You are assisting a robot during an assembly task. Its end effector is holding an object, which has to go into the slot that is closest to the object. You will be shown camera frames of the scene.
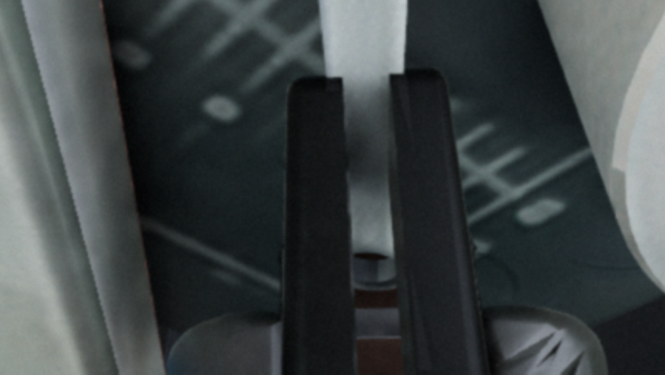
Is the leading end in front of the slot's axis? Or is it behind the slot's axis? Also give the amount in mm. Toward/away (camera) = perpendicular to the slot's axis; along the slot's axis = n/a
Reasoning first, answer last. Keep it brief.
Leading end at (369, 279), slot at (368, 323)
Gap along the axis ≈ 2.4 mm
Pushed straight in, it lands at (369, 286)
Its miss has a component of 36.3 px away from the viewer
Scale that way ≈ 5.38 px/mm
Offset = 36.3 / 5.38 = 6.7 mm
Answer: 6.7 mm behind
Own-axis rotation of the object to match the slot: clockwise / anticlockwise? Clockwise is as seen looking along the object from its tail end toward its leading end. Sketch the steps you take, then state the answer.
Across its leading end, its midline runs from (343, 277) to (395, 281)
Matched to the slot, that would run from (343, 280) to (395, 278)
So it's rolled about 6° clockwise
Answer: anticlockwise
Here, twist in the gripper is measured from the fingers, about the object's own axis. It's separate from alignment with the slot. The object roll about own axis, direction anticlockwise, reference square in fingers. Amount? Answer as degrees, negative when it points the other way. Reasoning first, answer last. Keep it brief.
Across its leading end, its midline runs from (343, 277) to (395, 281)
Square in the fingers, that would run from (343, 280) to (395, 278)
So it's rolled about 6° clockwise
Answer: -6
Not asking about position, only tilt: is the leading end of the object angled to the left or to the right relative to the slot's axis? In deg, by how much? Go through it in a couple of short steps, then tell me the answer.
Leading end at (369, 279)
50 mm back along its center line: (365, 92)
If it were straight, that would be at (368, 64)
The difference has a component of 3.1 px to the left
At about 7.95 px/mm, that's 3.1 / 7.95 = 0.4 mm
Its tail end leans asin(0.4 / 50) = 0° that way
Answer: 0°
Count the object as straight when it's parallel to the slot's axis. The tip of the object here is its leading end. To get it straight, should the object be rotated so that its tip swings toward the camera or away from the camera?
Toward the camera
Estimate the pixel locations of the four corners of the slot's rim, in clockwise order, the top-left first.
(319, 310), (416, 309), (418, 336), (319, 337)
